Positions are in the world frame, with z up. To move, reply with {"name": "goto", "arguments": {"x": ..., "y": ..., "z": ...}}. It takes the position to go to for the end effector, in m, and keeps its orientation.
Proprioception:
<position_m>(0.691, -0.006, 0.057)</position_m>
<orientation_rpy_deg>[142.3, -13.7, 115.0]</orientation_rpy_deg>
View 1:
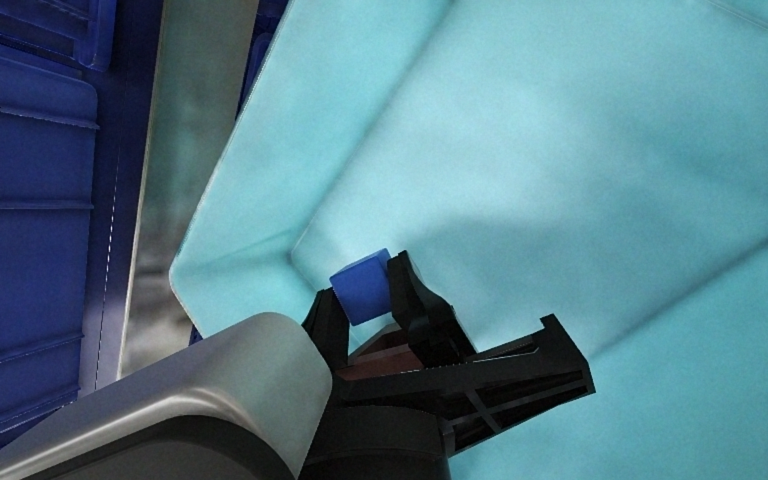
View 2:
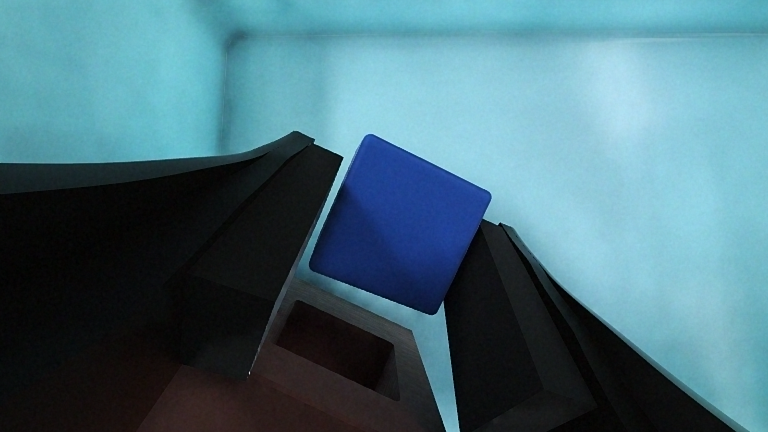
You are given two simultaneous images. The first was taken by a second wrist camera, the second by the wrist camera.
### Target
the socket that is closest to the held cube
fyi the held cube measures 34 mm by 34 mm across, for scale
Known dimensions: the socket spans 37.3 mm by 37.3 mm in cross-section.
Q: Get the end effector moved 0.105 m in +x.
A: {"name": "goto", "arguments": {"x": 0.796, "y": -0.006, "z": 0.057}}
